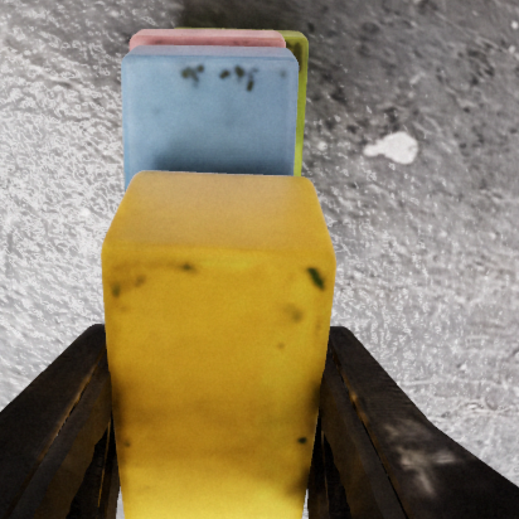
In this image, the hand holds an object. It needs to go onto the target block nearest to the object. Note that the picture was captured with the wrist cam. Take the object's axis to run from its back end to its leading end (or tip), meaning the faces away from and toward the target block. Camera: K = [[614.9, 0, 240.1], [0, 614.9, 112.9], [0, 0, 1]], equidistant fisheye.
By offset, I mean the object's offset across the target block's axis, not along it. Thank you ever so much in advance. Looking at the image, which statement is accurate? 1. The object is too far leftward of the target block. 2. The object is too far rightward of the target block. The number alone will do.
2

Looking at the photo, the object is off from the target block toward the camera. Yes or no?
No
